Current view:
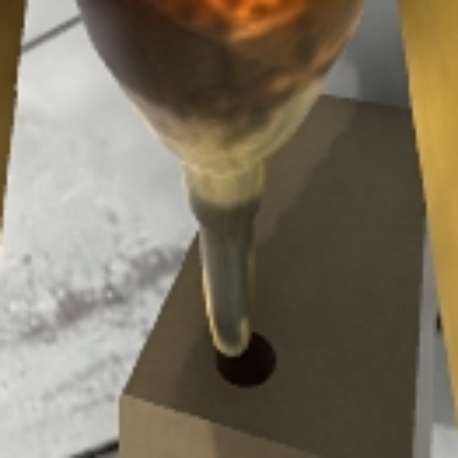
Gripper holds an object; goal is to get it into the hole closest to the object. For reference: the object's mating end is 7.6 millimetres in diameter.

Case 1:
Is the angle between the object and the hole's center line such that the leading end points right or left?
right
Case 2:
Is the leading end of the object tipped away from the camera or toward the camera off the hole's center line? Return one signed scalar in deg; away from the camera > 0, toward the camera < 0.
19
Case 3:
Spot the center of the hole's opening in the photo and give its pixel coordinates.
[245, 358]
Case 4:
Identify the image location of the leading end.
[232, 336]
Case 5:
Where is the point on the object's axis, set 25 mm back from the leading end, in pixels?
[224, 213]
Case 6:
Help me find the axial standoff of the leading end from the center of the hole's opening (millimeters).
3.3
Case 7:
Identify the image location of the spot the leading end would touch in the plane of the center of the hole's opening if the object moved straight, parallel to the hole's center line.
[232, 360]
